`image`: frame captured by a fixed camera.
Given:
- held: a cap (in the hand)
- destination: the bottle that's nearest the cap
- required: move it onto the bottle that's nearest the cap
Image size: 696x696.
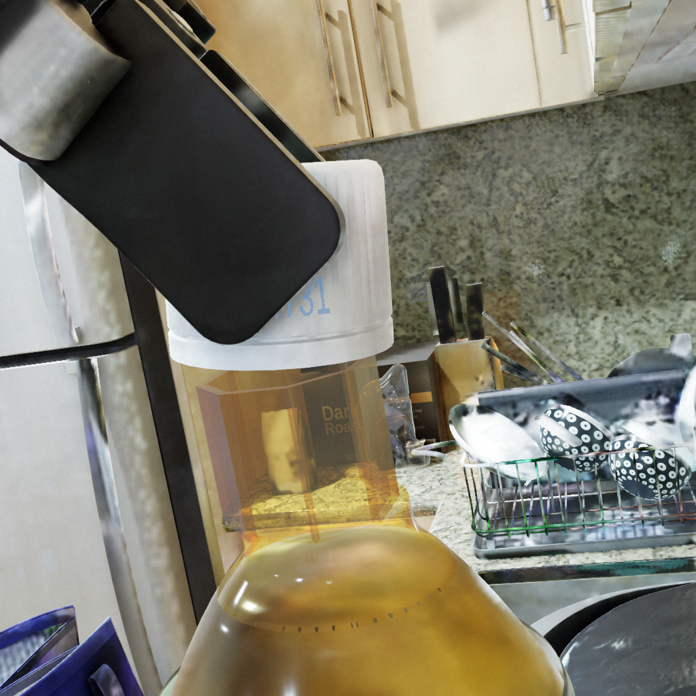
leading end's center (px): [282, 347]
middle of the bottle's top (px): [285, 368]
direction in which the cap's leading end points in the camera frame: [0.06, 0.98, 0.19]
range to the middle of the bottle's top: 14.7 cm
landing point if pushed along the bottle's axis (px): [288, 379]
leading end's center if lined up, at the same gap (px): [279, 337]
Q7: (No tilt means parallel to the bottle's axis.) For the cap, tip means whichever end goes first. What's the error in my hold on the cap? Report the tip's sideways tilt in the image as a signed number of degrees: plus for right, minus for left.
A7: -6°
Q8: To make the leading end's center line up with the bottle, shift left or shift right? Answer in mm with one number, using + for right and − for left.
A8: -0.2
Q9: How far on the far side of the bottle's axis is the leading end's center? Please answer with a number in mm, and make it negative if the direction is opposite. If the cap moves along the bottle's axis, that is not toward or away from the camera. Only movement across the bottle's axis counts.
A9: -9.0
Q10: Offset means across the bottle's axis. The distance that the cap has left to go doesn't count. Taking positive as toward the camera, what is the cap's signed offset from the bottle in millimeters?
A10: +9.0 mm
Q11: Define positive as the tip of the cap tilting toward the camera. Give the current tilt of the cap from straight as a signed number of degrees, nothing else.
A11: -2
